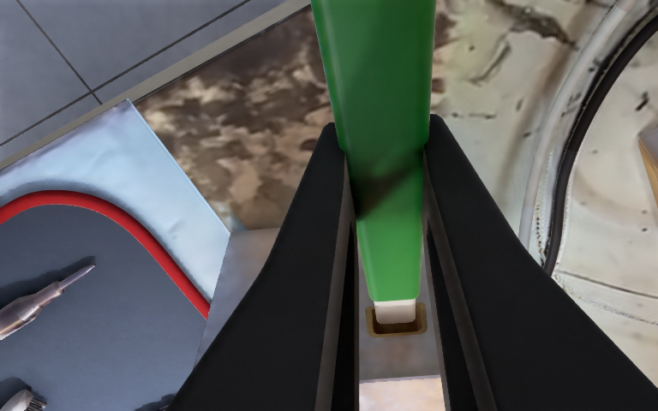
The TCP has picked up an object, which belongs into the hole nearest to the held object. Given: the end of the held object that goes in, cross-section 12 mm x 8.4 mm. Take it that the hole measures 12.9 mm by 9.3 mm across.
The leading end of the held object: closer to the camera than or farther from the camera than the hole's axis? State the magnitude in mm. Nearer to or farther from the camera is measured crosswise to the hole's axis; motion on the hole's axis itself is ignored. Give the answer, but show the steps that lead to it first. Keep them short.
Leading end at [395, 311], hole at [396, 319]
Gap along the axis ≈ 2.8 mm
Pushed straight in, it lands at [396, 319]
Its miss has a component of 0.1 px farther from the camera
Scale that way ≈ 2.79 px/mm
Offset = 0.1 / 2.79 = 0.0 mm
=> 0.0 mm
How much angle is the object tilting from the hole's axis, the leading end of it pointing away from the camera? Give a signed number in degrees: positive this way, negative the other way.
+27
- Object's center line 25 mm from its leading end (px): [392, 271]
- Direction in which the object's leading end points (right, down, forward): [0.12, 0.50, 0.86]
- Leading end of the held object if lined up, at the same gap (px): [395, 311]
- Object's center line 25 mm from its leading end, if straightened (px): [387, 231]
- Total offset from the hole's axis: 0.1 mm
